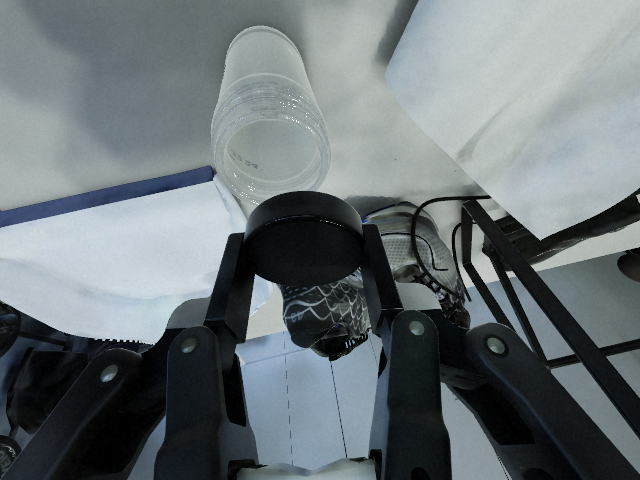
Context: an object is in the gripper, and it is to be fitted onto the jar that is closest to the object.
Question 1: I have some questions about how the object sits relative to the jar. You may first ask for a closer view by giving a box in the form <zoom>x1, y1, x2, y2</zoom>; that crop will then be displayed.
<zoom>130, 100, 420, 390</zoom>
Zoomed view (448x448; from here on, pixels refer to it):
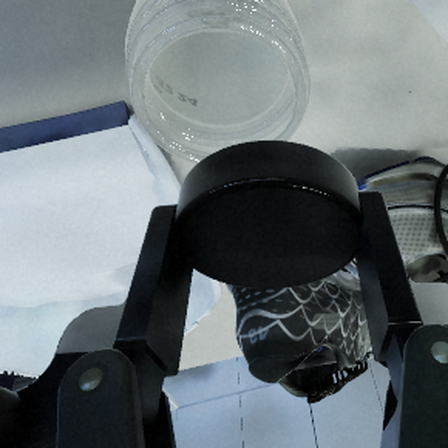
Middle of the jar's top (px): [223, 107]
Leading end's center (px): [270, 208]
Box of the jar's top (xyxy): [129, 17, 308, 169]
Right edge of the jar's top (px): [308, 98]
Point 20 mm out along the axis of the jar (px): [227, 162]
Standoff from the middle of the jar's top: 13.3 mm
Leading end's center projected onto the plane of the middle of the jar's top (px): [264, 174]
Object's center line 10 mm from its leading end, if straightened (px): [275, 236]

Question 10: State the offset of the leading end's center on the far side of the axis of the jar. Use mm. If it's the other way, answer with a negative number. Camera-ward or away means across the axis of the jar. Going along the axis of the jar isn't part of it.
25.4

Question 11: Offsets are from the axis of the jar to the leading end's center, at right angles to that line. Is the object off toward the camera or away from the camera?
away from the camera

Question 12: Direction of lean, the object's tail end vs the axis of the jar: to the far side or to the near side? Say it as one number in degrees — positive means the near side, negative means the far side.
0
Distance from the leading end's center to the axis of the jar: 26.9 mm
